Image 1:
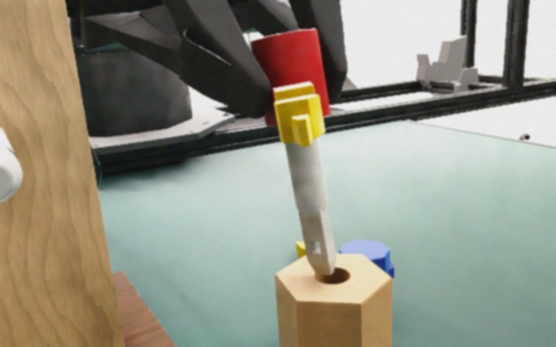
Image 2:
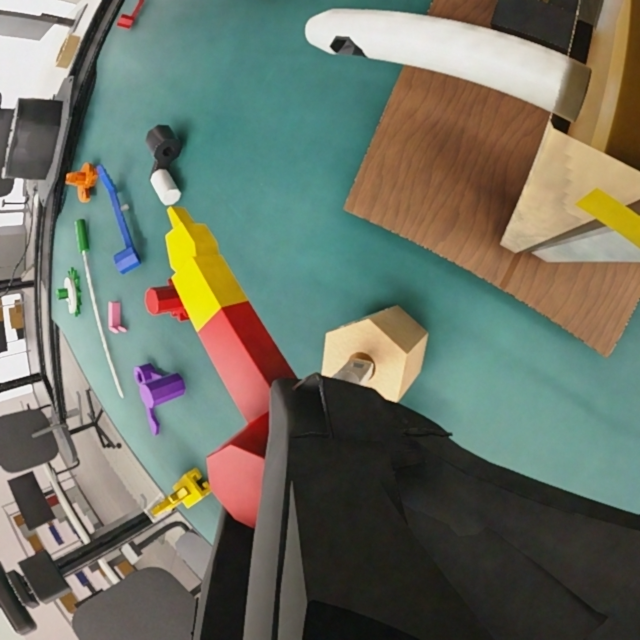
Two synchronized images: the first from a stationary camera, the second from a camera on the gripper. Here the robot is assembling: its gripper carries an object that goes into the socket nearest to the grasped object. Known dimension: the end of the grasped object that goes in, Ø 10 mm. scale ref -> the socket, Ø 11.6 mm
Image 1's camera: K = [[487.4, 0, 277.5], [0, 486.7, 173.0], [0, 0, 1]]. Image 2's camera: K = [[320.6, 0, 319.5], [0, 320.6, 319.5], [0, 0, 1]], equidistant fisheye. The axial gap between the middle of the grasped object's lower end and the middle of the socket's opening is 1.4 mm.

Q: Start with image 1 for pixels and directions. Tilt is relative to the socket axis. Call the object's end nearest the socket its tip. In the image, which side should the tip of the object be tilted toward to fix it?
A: Left
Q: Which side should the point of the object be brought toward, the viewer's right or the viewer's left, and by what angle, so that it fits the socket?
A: The viewer's left, 7°
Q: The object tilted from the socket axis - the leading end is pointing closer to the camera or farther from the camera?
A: Closer
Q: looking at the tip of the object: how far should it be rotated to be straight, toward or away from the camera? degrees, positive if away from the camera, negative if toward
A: +5°
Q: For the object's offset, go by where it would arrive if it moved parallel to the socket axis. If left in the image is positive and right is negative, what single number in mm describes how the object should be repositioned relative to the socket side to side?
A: -2 mm
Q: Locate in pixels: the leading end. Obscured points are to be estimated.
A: (324,273)
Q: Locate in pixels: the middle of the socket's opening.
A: (332,275)
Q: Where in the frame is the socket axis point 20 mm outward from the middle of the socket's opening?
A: (330,217)
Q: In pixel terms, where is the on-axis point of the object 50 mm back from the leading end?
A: (296,118)
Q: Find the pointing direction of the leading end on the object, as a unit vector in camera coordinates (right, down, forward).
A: [0.18, 0.97, 0.19]
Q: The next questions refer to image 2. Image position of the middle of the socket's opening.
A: (361,366)
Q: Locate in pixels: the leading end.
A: (363,362)
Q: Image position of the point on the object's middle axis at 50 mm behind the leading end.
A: (308,430)
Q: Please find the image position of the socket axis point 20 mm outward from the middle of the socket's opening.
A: (336,385)
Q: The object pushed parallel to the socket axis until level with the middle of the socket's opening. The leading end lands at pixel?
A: (365,361)
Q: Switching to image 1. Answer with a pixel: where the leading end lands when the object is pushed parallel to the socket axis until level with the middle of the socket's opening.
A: (324,277)
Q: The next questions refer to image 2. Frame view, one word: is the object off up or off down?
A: up
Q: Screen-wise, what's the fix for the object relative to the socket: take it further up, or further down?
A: Take it further down on the screen.
